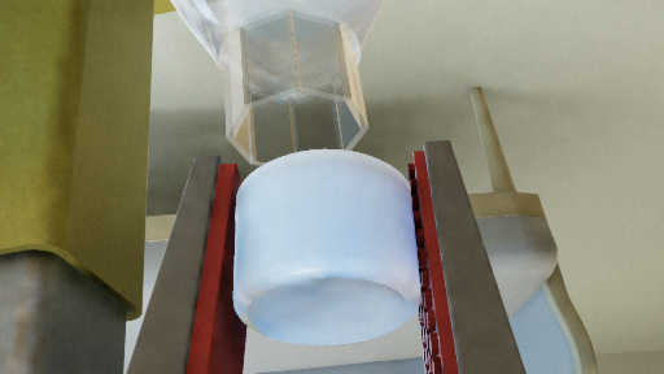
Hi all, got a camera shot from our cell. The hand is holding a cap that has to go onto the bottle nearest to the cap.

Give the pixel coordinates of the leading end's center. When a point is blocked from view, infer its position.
[324, 199]
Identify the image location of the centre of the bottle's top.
[298, 133]
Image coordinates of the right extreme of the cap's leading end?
[411, 194]
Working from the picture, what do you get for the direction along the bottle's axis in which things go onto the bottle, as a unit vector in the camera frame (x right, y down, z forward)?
[-0.11, -0.85, 0.51]
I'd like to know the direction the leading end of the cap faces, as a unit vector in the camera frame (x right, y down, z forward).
[-0.04, -0.82, 0.57]
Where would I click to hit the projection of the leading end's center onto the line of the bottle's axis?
[304, 190]
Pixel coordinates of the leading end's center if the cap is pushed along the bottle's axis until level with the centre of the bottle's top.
[317, 143]
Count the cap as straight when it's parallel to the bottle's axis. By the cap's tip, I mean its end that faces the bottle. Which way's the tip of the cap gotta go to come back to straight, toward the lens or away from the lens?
Toward
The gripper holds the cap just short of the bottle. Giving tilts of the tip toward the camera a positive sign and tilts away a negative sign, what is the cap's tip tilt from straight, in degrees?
-4.0°
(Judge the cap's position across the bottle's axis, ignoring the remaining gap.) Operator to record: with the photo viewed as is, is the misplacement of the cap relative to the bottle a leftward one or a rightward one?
Rightward
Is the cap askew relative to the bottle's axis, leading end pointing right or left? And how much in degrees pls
Right, 3.9°
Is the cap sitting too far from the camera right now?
Yes
